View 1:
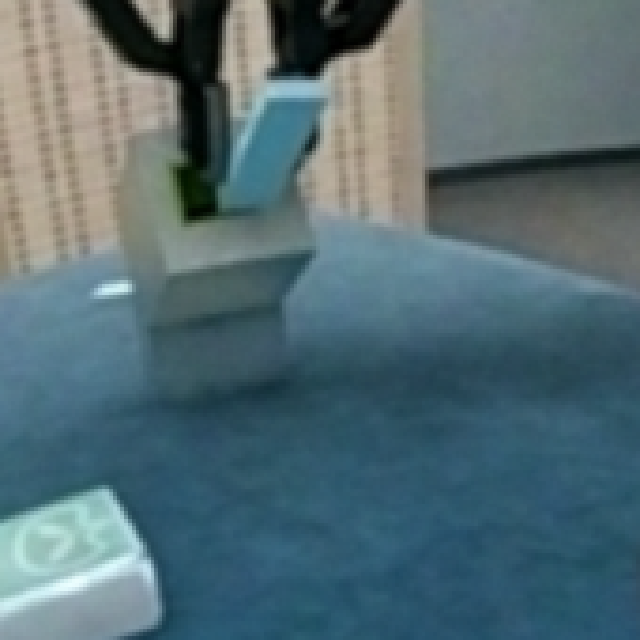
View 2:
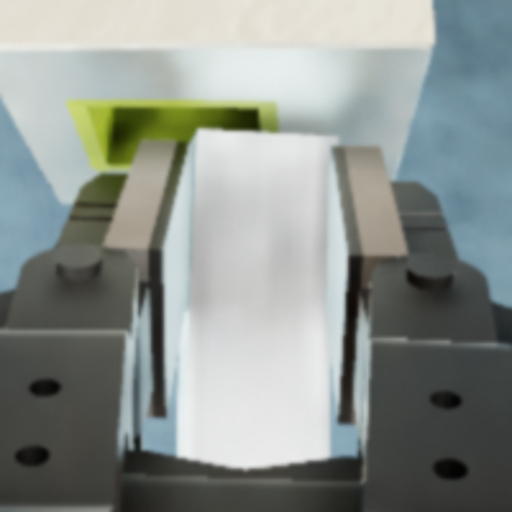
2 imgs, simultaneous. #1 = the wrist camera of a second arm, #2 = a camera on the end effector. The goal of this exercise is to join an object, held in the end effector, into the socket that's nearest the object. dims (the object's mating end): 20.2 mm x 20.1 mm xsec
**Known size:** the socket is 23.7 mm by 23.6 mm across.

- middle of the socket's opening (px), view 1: (211, 188)
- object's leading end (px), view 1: (244, 188)
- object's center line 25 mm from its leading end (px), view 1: (260, 155)
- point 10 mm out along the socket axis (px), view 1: (217, 176)
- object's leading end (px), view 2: (258, 147)
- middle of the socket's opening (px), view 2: (178, 138)
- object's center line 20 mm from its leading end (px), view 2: (257, 282)
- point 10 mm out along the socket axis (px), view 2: (176, 204)
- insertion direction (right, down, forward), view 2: [0.00, -0.94, 0.34]
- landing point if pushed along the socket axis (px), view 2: (258, 143)
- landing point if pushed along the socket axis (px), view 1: (243, 189)
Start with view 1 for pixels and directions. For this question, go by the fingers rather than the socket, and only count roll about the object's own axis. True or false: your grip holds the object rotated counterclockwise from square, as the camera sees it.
False
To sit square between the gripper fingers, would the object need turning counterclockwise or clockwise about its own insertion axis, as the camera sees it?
Counterclockwise
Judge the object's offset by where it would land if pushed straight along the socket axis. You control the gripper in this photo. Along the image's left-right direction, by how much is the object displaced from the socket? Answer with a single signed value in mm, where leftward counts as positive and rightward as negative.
-10.6 mm
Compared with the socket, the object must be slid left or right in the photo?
Left
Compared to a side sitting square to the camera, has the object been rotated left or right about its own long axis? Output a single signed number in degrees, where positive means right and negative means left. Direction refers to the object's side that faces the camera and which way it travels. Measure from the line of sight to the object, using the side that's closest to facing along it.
26
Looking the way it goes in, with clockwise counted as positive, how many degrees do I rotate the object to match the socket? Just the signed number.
-9
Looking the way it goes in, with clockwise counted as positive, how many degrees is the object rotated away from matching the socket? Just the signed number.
+9
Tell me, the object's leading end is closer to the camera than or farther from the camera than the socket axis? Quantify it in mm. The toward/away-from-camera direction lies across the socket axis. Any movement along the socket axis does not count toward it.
4.7 mm farther
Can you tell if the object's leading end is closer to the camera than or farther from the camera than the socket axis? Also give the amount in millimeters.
4.7 mm farther
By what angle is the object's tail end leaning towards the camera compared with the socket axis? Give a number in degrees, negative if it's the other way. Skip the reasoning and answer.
-1
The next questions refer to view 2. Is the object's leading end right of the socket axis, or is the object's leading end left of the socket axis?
right
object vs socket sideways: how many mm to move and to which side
11.5 mm, left
